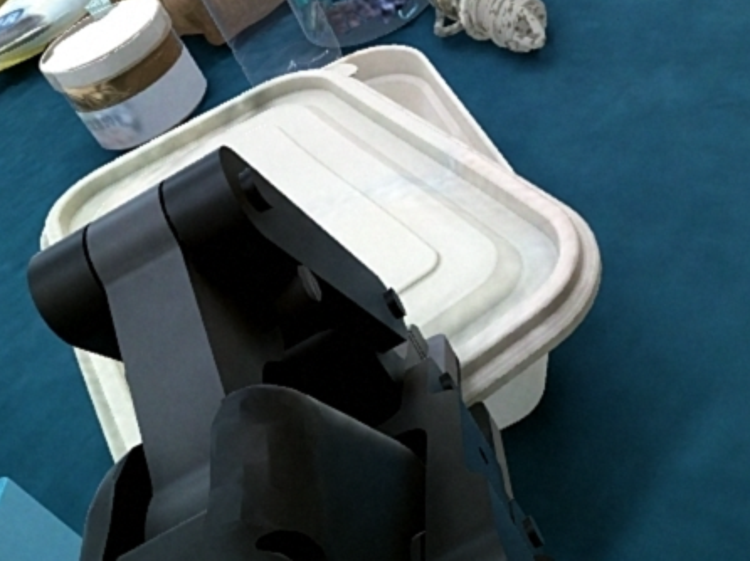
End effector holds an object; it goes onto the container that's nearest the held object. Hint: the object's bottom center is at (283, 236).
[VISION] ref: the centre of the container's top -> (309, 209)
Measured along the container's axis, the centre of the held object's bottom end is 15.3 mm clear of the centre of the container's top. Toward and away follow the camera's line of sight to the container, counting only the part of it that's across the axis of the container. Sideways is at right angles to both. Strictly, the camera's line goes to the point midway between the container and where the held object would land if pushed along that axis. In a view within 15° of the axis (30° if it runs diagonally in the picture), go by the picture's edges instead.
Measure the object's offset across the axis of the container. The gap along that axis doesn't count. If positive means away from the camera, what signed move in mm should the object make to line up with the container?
+27.1 mm

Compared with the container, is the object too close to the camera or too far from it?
Too close

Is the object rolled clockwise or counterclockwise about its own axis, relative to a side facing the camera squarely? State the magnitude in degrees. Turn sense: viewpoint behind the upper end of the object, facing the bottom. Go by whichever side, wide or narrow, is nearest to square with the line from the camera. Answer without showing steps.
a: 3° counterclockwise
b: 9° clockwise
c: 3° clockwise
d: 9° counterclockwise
d

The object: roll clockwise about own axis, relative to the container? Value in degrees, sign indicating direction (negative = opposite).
-15

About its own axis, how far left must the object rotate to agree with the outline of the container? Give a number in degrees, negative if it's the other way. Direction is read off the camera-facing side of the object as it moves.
15
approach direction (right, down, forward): [0.37, 0.74, 0.56]

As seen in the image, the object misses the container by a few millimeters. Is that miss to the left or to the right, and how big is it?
To the left, 12.3 mm

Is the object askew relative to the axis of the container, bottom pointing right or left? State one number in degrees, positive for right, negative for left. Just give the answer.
-6

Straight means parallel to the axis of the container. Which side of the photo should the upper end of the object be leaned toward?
The left.
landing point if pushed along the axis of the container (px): (303, 269)

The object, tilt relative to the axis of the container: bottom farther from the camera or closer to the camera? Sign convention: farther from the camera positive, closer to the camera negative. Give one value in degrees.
-1
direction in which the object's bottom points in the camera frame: [0.27, 0.80, 0.54]
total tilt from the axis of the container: 6°
